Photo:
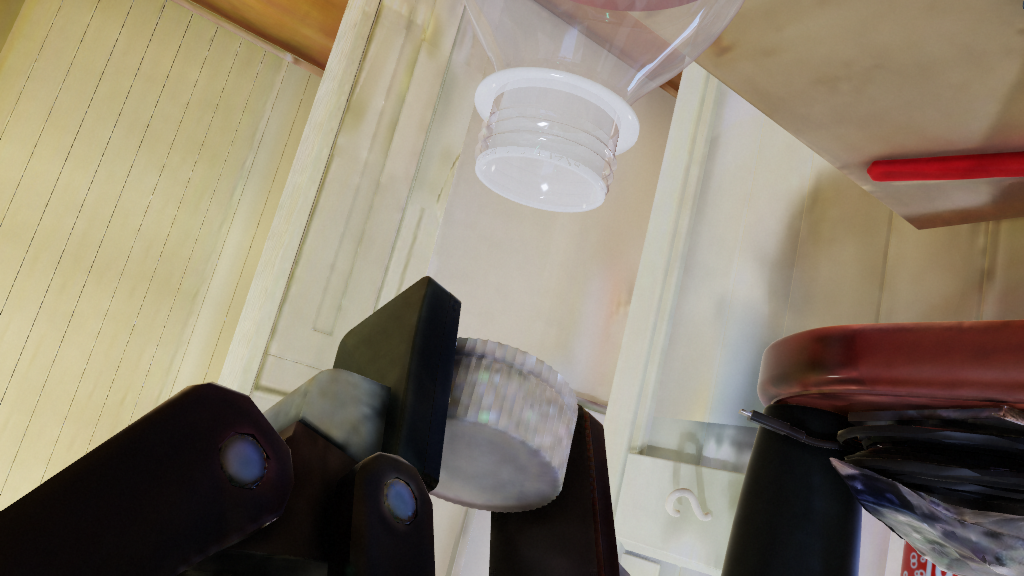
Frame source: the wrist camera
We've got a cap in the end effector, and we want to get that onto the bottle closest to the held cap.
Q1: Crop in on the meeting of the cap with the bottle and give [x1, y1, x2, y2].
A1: [260, 36, 800, 576]
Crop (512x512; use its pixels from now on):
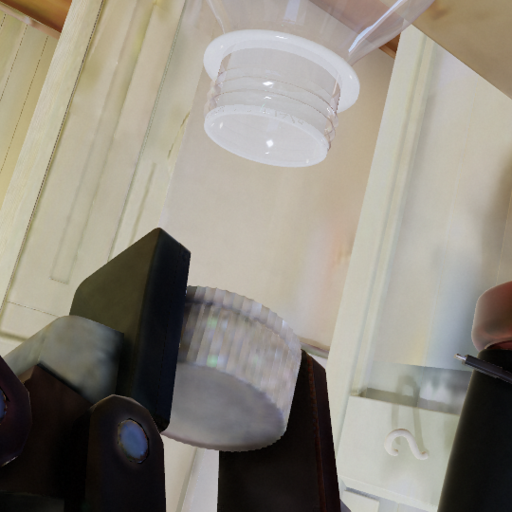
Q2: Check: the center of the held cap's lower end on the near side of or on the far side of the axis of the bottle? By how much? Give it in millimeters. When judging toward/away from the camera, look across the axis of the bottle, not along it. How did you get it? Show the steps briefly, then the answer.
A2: Leading end at (218, 337), bottle at (264, 141)
Gap along the axis ≈ 39.8 mm
Pushed straight on, it lands at (270, 135)
Its miss has a component of 6.8 px to the near side
Scale that way ≈ 1.98 px/mm
Offset = 6.8 / 1.98 = 3.4 mm
Final answer: near side, 3.4 mm
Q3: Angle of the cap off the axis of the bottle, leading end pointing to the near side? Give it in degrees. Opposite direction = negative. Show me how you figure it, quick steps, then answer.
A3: If it were straight, the cap would be seen about 84° from end-on
It's seen about 58° from end-on
Its tail end leans 84 - 58 = 26° to the near side, so its leading end points to the far side
Final answer: -26
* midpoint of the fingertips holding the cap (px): (207, 324)
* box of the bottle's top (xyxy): [204, 110, 326, 167]
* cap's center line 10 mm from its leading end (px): (204, 386)
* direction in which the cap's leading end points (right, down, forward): [0.21, -0.73, 0.65]
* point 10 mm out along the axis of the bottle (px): (252, 188)
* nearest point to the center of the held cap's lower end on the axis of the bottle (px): (213, 338)
